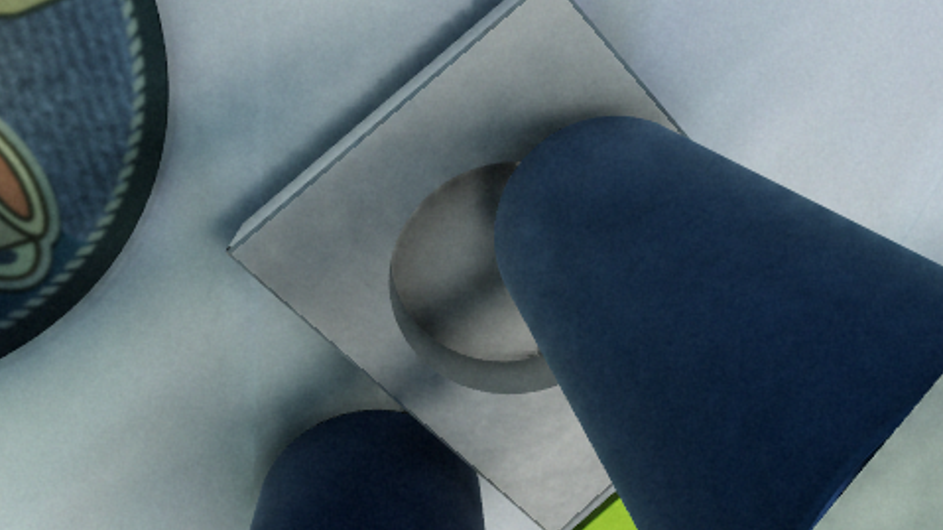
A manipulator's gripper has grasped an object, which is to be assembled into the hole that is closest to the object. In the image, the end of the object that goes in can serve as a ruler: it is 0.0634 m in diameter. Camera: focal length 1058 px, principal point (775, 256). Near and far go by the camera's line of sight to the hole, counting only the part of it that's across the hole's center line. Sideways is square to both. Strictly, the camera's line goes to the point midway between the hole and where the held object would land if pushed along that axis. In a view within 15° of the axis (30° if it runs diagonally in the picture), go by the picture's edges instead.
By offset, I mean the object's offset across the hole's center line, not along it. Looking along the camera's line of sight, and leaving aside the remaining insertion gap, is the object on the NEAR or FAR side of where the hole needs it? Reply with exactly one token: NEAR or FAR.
NEAR
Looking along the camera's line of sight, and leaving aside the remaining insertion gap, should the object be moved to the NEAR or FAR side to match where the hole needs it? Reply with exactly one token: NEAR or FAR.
FAR
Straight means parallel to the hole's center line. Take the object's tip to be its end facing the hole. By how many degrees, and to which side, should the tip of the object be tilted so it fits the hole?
4° to the right
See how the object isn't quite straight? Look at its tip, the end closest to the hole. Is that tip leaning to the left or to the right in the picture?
Left
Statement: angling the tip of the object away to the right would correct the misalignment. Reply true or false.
true
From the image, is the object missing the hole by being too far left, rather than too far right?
No
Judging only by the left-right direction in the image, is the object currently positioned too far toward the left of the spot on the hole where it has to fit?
No
